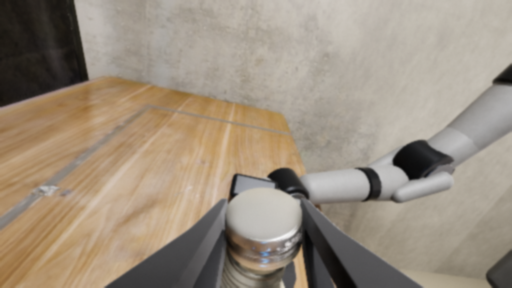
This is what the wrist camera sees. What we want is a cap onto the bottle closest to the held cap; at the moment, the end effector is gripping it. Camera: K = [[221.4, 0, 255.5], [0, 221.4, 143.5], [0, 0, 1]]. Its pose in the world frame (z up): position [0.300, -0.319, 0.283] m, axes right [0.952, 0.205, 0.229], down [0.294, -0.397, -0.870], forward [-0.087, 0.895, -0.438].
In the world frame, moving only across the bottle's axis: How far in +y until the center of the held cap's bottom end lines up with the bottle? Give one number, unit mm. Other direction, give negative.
0.4
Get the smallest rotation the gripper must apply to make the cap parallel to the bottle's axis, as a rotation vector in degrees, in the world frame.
[-2, 14, 0]
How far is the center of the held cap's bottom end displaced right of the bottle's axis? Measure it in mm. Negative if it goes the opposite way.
0.8
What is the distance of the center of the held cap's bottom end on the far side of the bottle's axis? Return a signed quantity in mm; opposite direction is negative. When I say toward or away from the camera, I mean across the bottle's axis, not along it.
-0.3
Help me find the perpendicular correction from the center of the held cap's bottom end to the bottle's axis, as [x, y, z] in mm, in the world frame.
[-0.8, 0.4, 0.0]
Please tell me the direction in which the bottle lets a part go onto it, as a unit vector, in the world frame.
[0.00, 0.00, -1.00]
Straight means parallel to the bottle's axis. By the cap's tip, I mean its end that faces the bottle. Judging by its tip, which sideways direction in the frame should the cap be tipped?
Left
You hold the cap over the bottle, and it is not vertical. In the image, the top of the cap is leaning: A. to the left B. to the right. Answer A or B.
A
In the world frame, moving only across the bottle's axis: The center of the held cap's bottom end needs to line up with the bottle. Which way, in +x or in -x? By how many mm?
-x, 0.8 mm
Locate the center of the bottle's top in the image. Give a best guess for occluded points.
(257, 247)
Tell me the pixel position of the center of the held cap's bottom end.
(263, 235)
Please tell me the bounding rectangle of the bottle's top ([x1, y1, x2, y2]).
[227, 223, 287, 278]
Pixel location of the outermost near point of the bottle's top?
(248, 275)
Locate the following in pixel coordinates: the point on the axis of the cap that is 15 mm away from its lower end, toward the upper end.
(263, 212)
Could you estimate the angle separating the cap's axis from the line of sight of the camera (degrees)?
42.2°
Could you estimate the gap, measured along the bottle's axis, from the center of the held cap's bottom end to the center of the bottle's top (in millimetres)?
10.2 mm
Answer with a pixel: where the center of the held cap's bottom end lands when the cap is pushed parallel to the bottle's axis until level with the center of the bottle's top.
(259, 248)
